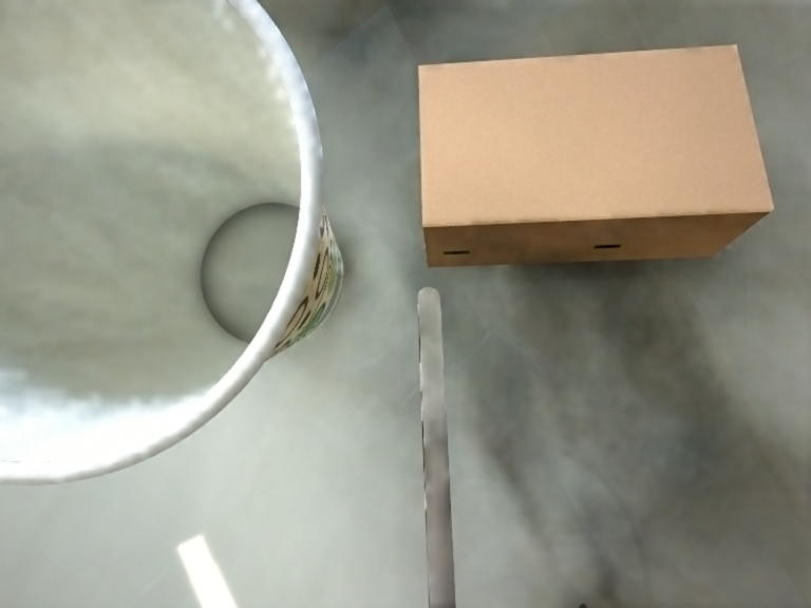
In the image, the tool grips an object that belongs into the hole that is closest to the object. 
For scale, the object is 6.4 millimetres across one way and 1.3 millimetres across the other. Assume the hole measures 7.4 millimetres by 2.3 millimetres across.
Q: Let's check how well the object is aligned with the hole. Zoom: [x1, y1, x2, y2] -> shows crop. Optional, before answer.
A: [370, 210, 550, 390]
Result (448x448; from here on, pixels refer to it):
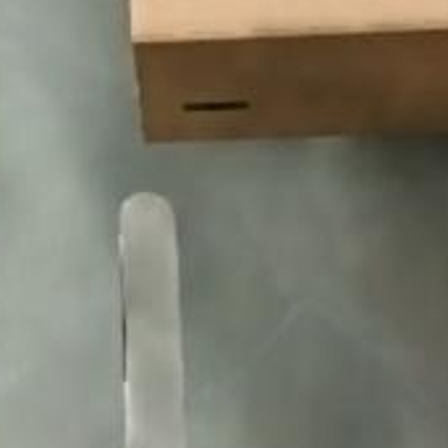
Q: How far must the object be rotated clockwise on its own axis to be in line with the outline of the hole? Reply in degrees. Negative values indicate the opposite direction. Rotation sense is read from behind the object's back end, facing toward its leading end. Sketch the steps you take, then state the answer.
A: Across its leading end, its midline runs from [122, 192] to [169, 194]
Matched to the hole, that would run from [121, 194] to [170, 192]
So it's rolled about 17° clockwise
Answer: -17
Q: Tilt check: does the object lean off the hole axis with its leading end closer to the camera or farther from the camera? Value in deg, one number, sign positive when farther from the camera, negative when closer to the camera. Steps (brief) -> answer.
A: If it were straight, the object would be seen about 72° from end-on
It's seen about 71° from end-on
Its back end leans 72 - 71 = 1° closer to the camera, so its leading end points farther from the camera
Answer: +1
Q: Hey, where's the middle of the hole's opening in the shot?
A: [215, 106]
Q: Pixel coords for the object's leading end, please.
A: [146, 193]
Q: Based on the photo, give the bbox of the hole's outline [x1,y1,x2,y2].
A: [182, 101, 249, 111]
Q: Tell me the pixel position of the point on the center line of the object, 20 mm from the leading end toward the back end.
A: [153, 370]
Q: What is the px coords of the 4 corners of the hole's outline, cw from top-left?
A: [182, 104], [249, 101], [248, 109], [183, 111]
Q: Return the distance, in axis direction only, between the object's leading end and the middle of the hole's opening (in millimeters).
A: 9.9 mm
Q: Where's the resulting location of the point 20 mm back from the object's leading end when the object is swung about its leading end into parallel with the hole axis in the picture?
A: [151, 371]
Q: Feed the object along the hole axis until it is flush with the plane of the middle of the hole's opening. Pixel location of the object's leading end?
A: [143, 110]
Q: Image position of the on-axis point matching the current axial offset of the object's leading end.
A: [219, 190]
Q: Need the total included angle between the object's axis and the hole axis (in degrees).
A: 1°
